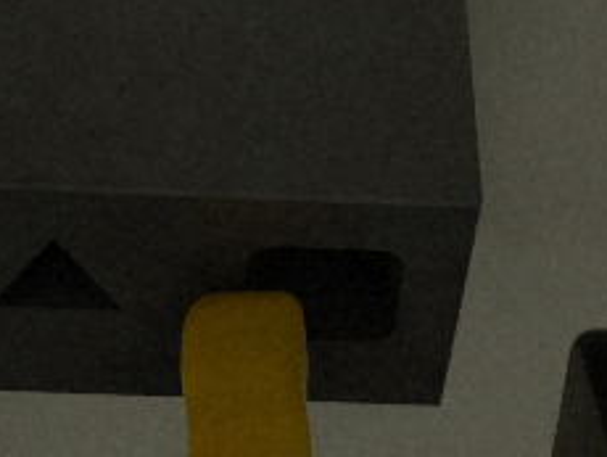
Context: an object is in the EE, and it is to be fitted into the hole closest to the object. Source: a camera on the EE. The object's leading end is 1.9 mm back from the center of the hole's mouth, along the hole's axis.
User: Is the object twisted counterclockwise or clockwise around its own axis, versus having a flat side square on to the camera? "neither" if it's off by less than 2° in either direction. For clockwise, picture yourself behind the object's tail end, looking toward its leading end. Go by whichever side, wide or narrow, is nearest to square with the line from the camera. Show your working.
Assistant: Across its leading end, its midline runs from (196, 316) to (302, 311)
Square to the camera, that would run from (196, 314) to (302, 314)
So it's rolled about 5° counterclockwise
=> counterclockwise
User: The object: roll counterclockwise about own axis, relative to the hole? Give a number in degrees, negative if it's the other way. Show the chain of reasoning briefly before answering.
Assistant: Across its leading end, its midline runs from (196, 316) to (302, 311)
Matched to the hole, that would run from (196, 313) to (302, 315)
So it's rolled about 7° counterclockwise
=> 7
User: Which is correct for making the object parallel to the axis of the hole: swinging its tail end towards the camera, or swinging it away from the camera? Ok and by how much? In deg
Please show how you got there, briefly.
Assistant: Leading end at (249, 314)
10 mm back along its center line: (248, 405)
If it were straight, that would be at (246, 404)
The difference has a component of 0.7 px away from the camera
At about 5.7 px/mm, that's 0.7 / 5.7 = 0.1 mm
Its tail end leans asin(0.1 / 10) = 1° that way, so its leading end points towards the camera
=> towards, 1°
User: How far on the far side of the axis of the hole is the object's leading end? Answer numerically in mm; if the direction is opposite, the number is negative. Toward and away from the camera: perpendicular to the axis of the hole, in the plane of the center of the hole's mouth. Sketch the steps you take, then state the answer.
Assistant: Leading end at (249, 314), hole at (322, 295)
Gap along the axis ≈ 1.9 mm
Pushed straight in, it lands at (249, 297)
Its miss has a component of 2.6 px away from the camera
Scale that way ≈ 5.82 px/mm
Offset = 2.6 / 5.82 = 0.4 mm
=> 0.4
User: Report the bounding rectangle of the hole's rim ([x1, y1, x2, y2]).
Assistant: [241, 245, 407, 343]
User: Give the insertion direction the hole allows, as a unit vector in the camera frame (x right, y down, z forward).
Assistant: [-0.01, -0.66, 0.75]
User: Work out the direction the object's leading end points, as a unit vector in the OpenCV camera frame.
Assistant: [-0.02, -0.67, 0.74]
